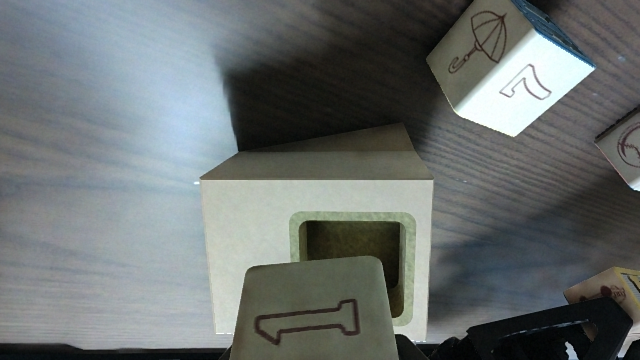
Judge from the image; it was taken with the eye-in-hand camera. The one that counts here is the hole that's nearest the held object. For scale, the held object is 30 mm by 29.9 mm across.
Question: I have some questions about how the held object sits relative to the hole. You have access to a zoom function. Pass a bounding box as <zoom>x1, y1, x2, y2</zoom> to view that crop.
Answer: <zoom>150, 70, 430, 350</zoom>
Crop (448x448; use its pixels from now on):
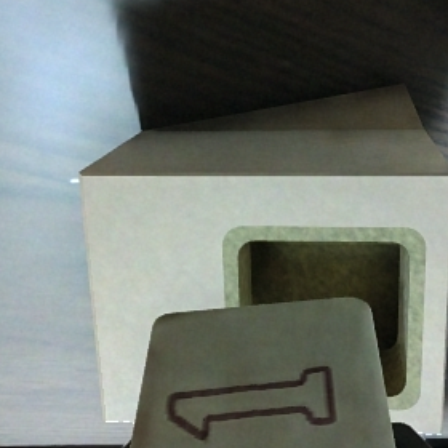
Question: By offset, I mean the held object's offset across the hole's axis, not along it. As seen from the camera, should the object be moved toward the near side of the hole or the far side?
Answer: far
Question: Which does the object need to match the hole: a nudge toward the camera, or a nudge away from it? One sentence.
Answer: It needs a nudge away from the camera.
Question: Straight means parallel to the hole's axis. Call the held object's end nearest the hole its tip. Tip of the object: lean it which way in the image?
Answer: Right
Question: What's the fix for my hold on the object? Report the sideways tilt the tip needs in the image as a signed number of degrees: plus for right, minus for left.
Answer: 7.1°
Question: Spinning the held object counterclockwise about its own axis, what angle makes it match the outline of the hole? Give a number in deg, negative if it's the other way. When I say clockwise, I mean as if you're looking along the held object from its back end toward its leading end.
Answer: -4.5
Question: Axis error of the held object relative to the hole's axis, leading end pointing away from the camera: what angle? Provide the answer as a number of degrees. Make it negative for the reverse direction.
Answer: -20.4
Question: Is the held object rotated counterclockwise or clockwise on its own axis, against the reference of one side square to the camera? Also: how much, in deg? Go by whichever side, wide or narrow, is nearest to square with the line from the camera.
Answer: Counterclockwise, 6.4°
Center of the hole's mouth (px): (322,320)
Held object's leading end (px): (271,374)
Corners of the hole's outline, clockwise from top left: (236,240), (410,242), (405,397), (242,392)
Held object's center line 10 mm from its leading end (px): (271,436)
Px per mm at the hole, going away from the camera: 4.7
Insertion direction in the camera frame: [0.09, -0.25, 0.96]
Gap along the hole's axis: 30 mm
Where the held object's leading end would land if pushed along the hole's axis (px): (286,288)
